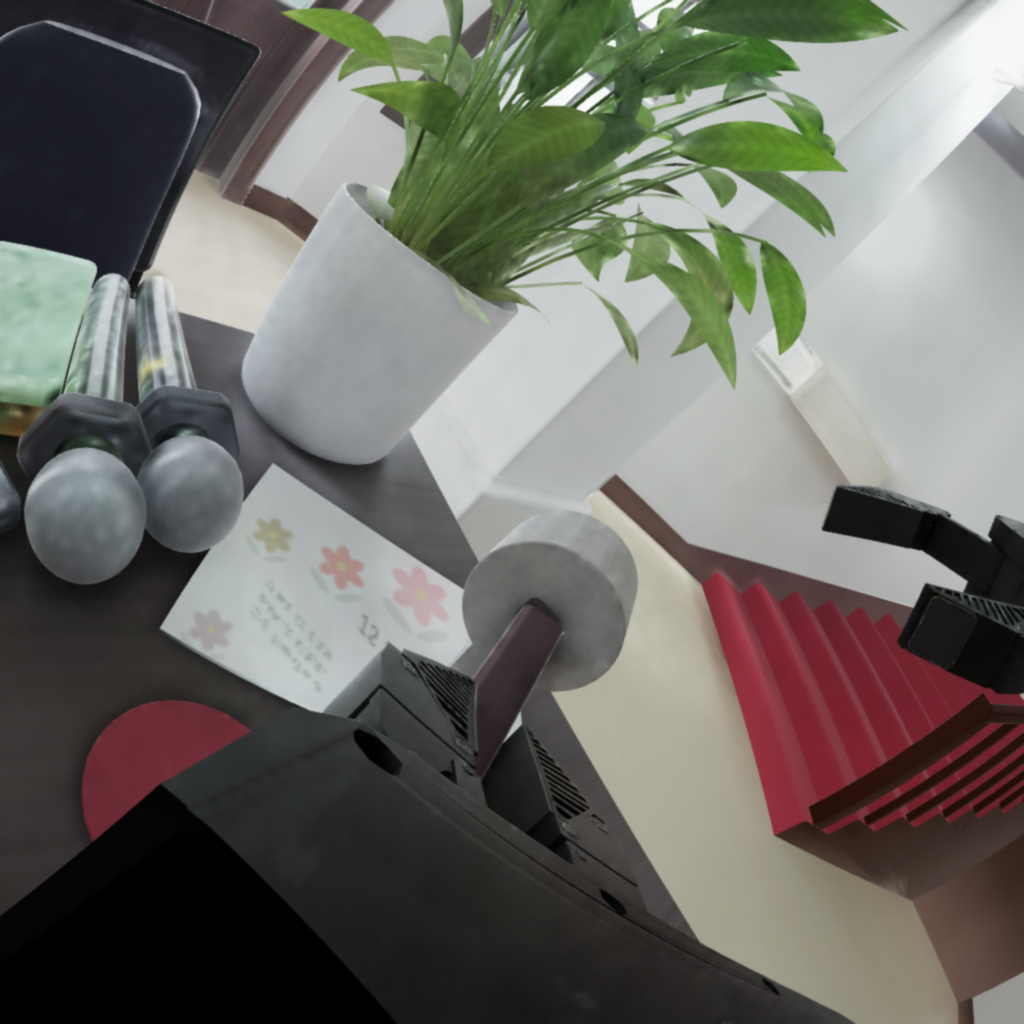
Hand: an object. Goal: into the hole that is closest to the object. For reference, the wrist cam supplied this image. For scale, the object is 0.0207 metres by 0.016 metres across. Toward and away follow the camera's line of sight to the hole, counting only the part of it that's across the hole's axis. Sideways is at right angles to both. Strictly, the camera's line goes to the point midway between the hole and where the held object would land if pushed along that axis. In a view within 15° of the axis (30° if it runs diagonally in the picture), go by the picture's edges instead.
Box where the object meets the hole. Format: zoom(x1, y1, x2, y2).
zoom(460, 540, 670, 750)
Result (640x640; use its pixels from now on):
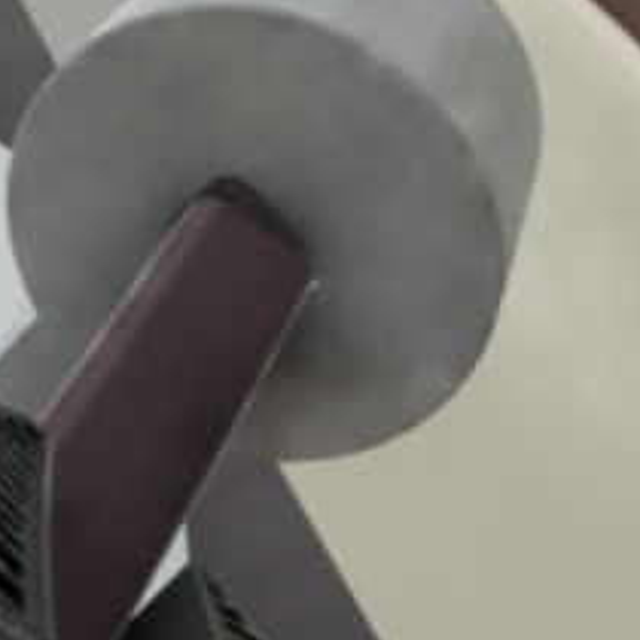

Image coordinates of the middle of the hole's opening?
x=243, y=250

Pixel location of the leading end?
x=235, y=265

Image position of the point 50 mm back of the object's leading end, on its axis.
x=100, y=483

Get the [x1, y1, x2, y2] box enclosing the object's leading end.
[161, 198, 313, 329]

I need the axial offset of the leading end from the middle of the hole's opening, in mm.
6 mm

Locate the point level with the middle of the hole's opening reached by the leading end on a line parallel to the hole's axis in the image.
x=247, y=247

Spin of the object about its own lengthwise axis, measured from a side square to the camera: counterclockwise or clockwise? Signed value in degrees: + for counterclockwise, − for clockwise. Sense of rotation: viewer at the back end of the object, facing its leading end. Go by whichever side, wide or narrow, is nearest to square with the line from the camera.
-6

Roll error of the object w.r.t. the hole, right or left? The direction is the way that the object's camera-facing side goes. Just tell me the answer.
Left

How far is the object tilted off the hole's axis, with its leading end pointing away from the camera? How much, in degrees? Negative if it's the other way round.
-5

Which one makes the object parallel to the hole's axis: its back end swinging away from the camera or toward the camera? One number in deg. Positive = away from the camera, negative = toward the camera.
-5

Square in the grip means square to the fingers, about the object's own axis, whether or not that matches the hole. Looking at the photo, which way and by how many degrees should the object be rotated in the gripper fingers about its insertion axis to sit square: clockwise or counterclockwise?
clockwise, 9°

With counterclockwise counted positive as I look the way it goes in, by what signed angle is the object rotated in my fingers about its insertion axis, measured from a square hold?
9°

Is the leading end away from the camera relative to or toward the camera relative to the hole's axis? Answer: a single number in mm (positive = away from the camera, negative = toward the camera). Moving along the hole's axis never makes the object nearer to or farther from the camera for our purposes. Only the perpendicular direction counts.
-1

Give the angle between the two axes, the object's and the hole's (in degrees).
5°
